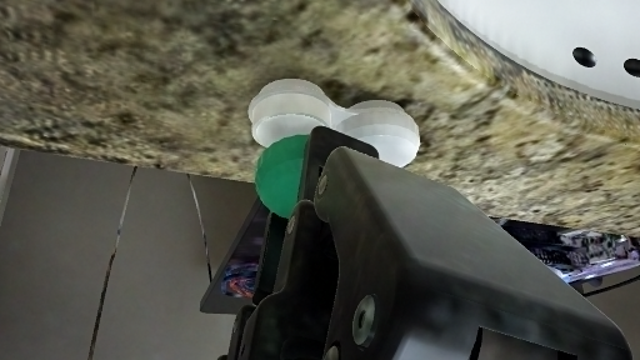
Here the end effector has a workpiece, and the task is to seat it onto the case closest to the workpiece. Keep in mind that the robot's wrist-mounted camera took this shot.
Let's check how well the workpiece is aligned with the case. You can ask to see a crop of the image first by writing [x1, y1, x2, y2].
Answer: [220, 50, 410, 240]
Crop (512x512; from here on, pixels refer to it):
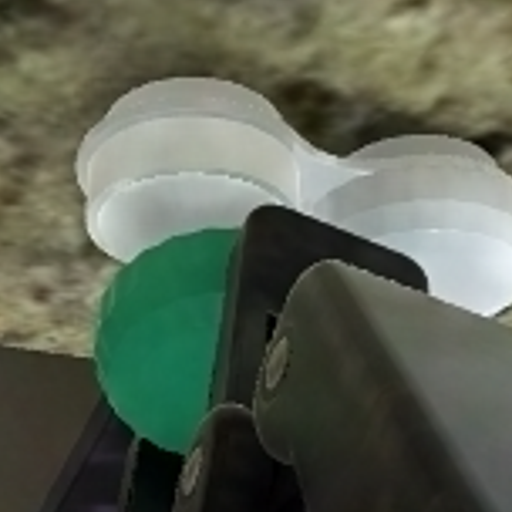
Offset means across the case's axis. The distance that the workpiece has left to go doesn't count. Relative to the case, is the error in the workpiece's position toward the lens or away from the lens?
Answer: Toward the lens
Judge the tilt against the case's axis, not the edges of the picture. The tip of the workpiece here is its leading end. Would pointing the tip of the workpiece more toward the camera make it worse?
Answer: No
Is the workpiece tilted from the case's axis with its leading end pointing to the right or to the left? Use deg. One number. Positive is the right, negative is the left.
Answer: -1
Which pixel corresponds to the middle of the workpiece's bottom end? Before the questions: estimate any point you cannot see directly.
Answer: (230, 326)
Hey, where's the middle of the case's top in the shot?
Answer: (193, 226)
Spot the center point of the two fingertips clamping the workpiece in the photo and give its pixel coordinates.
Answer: (268, 353)
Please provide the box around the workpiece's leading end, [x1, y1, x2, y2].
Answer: [95, 224, 364, 416]
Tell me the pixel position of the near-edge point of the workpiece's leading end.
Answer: (231, 224)
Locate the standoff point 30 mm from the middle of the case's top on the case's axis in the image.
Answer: (192, 448)
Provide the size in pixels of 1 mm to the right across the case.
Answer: 8.0
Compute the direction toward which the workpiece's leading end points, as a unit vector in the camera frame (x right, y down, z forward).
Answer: [-0.04, -0.72, 0.70]
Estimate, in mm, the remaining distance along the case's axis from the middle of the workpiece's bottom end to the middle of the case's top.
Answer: 15.7 mm
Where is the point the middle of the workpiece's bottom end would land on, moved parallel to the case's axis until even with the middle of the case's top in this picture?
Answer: (229, 213)
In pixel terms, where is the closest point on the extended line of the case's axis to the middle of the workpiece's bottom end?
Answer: (193, 338)
